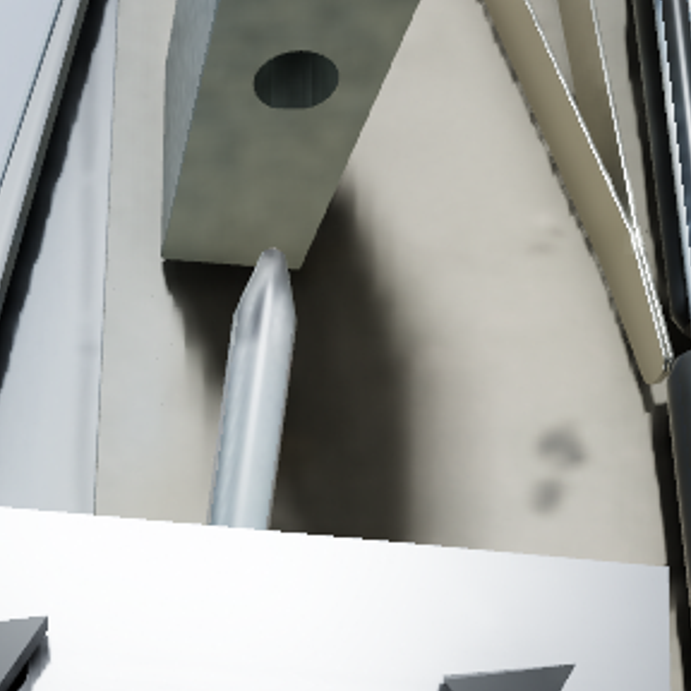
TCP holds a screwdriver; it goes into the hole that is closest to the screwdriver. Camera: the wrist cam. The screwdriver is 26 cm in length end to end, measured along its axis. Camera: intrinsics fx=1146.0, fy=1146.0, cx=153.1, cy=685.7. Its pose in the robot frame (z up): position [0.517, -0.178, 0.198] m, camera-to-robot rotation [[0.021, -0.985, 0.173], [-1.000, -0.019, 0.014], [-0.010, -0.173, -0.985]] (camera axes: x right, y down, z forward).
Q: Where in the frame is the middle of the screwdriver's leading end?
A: (274, 247)
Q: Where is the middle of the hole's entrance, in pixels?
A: (295, 82)
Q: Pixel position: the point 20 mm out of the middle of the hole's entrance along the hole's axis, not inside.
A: (295, 225)
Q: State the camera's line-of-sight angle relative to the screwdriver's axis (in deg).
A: 65°
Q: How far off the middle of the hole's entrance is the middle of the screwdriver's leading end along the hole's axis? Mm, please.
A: 23 mm
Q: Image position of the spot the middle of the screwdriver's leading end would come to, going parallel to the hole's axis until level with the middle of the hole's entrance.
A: (275, 81)
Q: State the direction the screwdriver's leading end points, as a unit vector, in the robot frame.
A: [0.99, -0.12, 0.11]
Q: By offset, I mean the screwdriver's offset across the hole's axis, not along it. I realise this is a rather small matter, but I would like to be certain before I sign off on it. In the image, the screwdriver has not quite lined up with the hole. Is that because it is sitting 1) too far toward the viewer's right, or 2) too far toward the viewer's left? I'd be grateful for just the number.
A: 2
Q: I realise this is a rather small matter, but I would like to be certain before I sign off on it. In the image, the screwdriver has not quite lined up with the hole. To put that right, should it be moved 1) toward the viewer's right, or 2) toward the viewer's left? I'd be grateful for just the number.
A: 1
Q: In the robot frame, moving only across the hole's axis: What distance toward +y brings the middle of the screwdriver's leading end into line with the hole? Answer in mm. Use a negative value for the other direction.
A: -3
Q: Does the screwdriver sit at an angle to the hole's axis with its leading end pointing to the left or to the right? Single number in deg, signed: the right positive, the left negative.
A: 7
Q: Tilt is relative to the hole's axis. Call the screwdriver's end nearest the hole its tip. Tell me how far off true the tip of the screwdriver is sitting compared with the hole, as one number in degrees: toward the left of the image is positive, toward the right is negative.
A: -7°
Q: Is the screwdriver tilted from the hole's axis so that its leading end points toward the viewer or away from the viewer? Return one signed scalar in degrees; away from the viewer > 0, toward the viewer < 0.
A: -6
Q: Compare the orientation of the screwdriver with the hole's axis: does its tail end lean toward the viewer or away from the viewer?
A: away
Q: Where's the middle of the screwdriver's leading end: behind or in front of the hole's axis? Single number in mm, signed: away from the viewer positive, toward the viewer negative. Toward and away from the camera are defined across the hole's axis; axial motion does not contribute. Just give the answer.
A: 0
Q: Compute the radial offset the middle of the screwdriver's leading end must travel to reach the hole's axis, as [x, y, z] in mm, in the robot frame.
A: [0.0, -2.6, -0.1]
